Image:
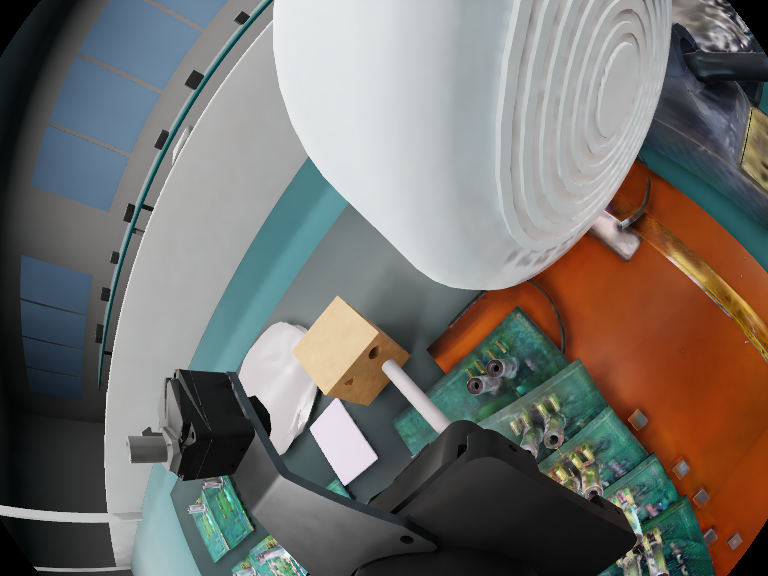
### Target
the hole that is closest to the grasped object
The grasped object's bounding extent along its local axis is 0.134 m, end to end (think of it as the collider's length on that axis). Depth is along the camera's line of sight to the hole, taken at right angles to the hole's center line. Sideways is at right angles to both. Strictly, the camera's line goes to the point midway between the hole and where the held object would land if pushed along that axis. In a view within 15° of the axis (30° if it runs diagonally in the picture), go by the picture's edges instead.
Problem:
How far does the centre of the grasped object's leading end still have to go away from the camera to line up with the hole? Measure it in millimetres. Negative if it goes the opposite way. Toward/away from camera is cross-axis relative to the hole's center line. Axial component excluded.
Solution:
-8.3
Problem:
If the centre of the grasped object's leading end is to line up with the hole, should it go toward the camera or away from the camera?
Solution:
toward
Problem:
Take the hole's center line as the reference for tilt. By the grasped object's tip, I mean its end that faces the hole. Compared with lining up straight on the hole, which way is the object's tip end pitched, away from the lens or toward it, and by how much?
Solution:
Away from the lens, 2°
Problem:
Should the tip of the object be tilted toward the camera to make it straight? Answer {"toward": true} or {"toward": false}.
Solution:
{"toward": true}
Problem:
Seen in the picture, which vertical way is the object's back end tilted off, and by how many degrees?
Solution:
Down, 5°
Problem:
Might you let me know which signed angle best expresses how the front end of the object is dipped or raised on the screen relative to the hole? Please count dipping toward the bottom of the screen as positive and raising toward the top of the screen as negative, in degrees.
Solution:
-5°
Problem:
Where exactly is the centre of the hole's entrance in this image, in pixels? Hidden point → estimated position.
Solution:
(375, 352)
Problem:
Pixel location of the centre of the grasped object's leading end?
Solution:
(387, 364)
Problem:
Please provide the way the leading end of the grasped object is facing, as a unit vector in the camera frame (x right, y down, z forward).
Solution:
[-0.56, -0.51, 0.64]
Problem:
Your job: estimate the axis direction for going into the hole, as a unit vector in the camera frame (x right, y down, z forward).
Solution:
[-0.64, -0.47, 0.60]
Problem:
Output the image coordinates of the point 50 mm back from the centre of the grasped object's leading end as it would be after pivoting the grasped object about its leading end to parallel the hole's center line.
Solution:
(442, 413)
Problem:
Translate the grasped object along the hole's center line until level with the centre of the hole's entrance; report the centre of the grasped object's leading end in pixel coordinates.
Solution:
(379, 357)
